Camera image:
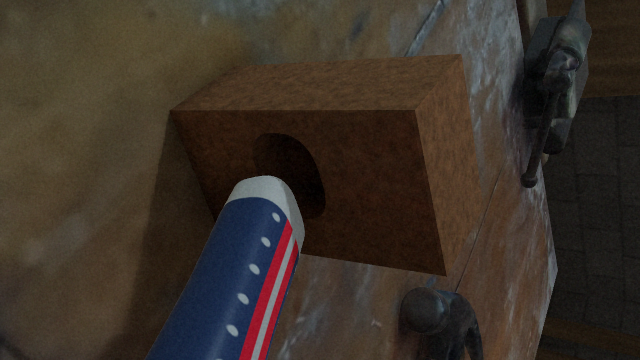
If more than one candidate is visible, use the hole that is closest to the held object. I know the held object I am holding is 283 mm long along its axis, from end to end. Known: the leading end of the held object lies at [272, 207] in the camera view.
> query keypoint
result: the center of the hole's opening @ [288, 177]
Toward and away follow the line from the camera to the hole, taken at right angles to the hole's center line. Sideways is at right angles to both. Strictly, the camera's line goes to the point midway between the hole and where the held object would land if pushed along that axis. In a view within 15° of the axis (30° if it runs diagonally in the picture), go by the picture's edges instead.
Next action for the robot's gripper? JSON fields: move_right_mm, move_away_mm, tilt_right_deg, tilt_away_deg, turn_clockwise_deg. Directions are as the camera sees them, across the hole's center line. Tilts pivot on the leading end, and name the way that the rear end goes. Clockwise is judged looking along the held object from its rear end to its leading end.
{"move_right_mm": -3.1, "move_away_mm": -2.1, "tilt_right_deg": -13, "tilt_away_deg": 16, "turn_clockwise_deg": 0}
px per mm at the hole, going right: 2.9
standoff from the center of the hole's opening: 12.8 mm
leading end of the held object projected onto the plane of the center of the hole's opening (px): [292, 186]
